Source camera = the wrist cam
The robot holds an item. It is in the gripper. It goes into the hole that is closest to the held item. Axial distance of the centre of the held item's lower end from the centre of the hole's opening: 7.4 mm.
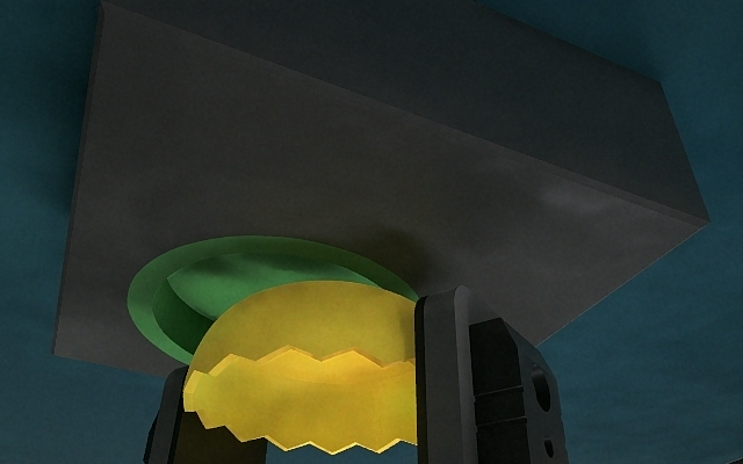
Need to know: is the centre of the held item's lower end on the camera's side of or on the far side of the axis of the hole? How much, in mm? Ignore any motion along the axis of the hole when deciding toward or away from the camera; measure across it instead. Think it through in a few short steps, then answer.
Leading end at (333, 320), hole at (279, 325)
Gap along the axis ≈ 7.4 mm
Pushed straight in, it lands at (335, 285)
Its miss has a component of 43.9 px towards the camera
Scale that way ≈ 2.61 px/mm
Offset = 43.9 / 2.61 = 16.8 mm
So: Camera's side, 16.8 mm
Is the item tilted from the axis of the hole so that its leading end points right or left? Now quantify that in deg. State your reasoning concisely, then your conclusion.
Leading end at (333, 320)
10 mm back along its center line: (330, 372)
If it were straight, that would be at (329, 370)
The difference has a component of 1.0 px right
At about 5.78 px/mm, that's 1.0 / 5.78 = 0.2 mm
Its rear end leans asin(0.2 / 10) = 1° that way, so its leading end points left
So: Left, 1°
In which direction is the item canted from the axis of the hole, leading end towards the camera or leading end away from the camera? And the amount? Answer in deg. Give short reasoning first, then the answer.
Leading end at (333, 320)
10 mm back along its center line: (330, 372)
If it were straight, that would be at (329, 370)
The difference has a component of 1.6 px away from the camera
At about 2.56 px/mm, that's 1.6 / 2.56 = 0.6 mm
Its rear end leans asin(0.6 / 10) = 3° that way, so its leading end points towards the camera
So: Towards, 3°
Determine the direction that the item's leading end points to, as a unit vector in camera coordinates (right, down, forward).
[0.02, -0.83, 0.56]
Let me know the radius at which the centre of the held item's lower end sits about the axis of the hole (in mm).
19.7 mm
